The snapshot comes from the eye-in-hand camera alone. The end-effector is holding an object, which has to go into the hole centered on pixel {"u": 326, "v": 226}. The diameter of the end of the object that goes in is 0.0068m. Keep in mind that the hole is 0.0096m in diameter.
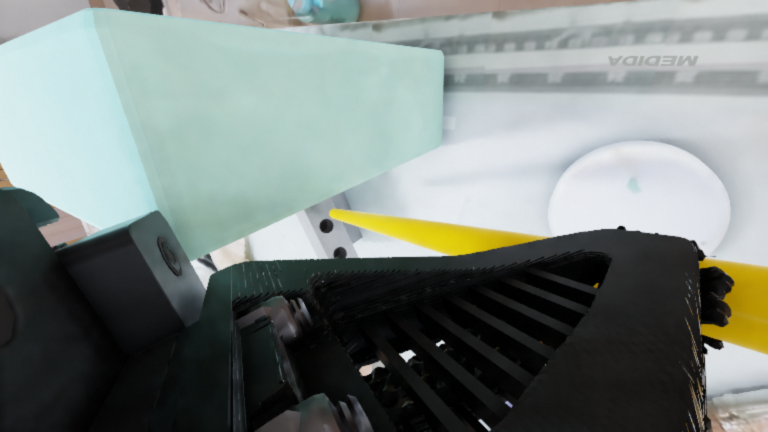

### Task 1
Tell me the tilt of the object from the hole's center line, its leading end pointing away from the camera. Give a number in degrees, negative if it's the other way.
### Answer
-5
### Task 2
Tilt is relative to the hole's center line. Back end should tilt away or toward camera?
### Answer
toward
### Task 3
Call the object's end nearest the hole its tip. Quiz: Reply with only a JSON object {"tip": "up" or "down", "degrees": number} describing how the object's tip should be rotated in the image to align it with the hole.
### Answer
{"tip": "down", "degrees": 4}
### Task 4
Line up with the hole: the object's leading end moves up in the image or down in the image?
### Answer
down
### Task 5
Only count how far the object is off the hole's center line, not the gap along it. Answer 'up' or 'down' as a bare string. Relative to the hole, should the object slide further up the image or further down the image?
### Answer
down
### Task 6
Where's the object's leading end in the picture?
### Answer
(334, 213)
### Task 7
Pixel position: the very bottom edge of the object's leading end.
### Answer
(333, 218)
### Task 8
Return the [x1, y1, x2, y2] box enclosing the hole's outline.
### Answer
[319, 218, 333, 233]
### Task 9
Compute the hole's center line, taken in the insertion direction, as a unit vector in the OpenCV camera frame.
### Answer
[-0.44, -0.02, 0.90]
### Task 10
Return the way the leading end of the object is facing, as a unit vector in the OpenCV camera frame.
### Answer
[-0.51, -0.09, 0.86]
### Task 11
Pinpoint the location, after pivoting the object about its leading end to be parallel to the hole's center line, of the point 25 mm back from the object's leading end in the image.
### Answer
(348, 214)
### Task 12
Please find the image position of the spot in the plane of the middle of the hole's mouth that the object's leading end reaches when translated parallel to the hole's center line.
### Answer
(326, 213)
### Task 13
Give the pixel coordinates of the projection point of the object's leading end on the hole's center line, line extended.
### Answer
(333, 227)
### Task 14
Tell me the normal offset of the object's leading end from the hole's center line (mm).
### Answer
8.5
